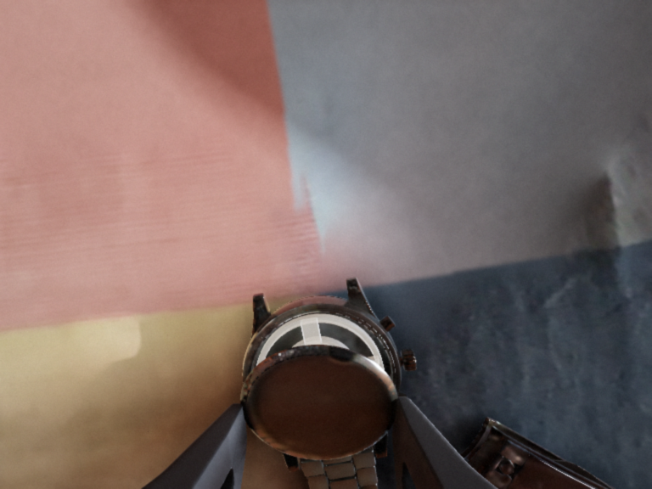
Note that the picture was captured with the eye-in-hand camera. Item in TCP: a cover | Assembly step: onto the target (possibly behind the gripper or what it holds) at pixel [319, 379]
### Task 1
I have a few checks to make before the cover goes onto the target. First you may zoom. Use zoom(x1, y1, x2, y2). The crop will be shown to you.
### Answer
zoom(180, 189, 480, 489)
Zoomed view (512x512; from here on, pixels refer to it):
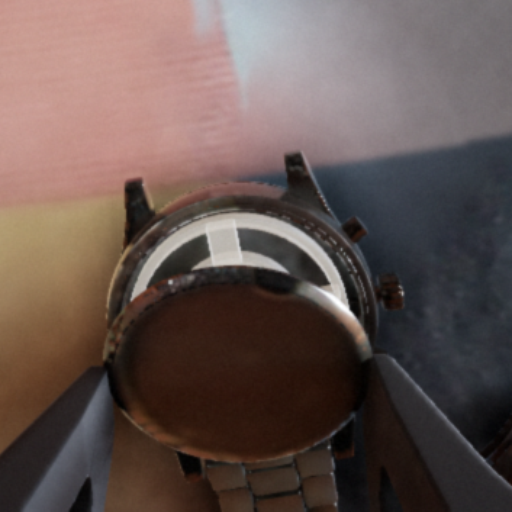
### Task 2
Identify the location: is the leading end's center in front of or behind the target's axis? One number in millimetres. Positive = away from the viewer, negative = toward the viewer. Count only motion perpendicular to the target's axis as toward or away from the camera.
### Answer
+1.0
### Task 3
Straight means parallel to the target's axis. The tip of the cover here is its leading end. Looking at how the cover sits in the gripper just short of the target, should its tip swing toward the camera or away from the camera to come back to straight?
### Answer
Its tip should swing 18° away from the camera.
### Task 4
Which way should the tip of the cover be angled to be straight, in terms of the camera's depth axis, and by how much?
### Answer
Away from the camera, 18°
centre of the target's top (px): (239, 325)
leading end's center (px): (238, 365)
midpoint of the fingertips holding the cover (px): (238, 391)
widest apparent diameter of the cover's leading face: 266 px
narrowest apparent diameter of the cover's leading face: 190 px
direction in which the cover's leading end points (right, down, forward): [0.02, -0.46, 0.89]
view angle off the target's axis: 26°
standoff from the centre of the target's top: 10.6 mm
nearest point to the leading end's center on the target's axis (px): (237, 359)
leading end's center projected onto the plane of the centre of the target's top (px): (239, 331)
